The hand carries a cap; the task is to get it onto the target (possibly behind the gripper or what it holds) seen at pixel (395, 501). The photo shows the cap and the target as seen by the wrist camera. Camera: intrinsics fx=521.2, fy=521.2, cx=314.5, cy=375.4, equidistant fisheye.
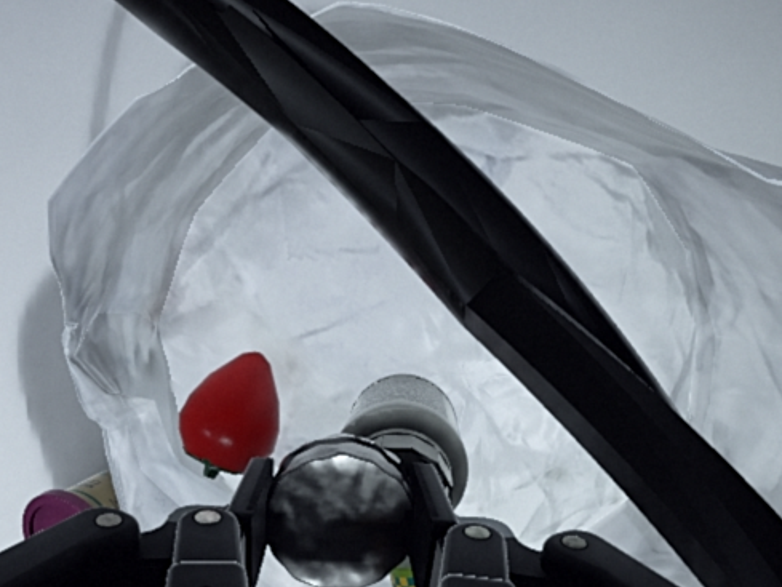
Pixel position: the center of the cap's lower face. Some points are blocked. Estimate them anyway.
[340, 503]
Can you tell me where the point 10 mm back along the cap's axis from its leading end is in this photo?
[339, 518]
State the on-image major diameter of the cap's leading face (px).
145 px
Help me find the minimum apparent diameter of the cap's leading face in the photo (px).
132 px
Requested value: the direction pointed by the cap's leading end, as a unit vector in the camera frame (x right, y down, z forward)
[0.07, -0.16, 0.99]
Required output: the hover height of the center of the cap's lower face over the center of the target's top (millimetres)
10 mm
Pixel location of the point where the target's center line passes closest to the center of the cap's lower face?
[393, 515]
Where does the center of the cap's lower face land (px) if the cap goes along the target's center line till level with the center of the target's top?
[345, 490]
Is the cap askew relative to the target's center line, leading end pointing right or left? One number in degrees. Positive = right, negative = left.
-7
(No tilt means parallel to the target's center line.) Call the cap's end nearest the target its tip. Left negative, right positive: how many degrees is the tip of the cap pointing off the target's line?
-7°
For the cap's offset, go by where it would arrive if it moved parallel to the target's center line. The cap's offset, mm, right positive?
-15 mm
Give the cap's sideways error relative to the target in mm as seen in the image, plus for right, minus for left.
-15 mm
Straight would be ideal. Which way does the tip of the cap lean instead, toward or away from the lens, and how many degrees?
Away from the lens, 3°
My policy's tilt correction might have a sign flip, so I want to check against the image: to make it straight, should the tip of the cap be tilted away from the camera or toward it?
The tip should be tilted toward the camera.
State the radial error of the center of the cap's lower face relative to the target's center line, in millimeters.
15 mm
